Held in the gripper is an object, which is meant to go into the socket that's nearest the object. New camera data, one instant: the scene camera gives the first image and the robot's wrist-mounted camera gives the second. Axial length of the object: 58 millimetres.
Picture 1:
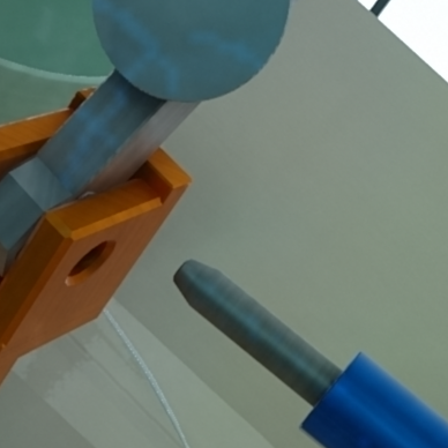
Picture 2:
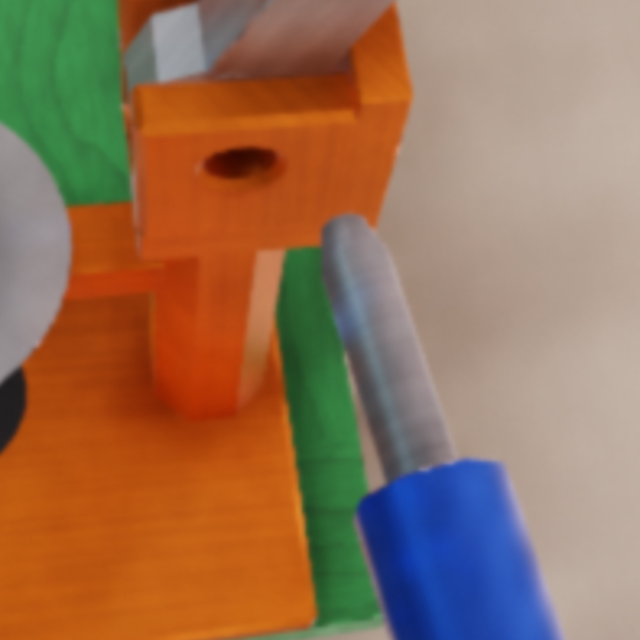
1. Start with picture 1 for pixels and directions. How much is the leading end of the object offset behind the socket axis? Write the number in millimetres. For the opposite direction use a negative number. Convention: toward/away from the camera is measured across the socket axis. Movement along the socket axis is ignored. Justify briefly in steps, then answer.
Picture 1: leading end at [180, 268], socket at [90, 261]
Picture 2: leading end at [341, 222], socket at [240, 168]
Let g be the gap along the axis, d the offset away from picture 1's camera, and s the offset to the right in picture 1
s ≈ 7.5 mm
In picture 1 it looks 8.3 mm out along the axis: 0.96 g + 0.27 d - 0.01 s = 8.3
In picture 2 it looks 7.7 mm across the axis (right is positive): 0.71 d + 0.7 s = 7.7
Solving: g = 7.8 mm, d = 3.5 mm
Final answer: 3.5
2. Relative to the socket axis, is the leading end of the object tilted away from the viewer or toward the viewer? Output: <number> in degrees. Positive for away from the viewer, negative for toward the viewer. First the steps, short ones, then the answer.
If it were straight, the object would be seen about 77° from end-on
It's seen about 81° from end-on
Its tail end leans 81 - 77 = 4° away from the viewer, so its leading end points toward the viewer
Final answer: -4
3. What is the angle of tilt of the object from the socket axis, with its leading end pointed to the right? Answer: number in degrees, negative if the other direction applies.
-7
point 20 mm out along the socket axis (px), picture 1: [200, 376]
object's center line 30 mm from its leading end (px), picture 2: [449, 556]
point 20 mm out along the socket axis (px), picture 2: [272, 383]
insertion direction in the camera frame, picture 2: [-0.18, -0.92, 0.35]
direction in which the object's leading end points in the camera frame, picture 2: [-0.31, -0.88, 0.37]
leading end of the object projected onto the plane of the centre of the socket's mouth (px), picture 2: [328, 141]
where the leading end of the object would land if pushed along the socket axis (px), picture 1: [139, 226]
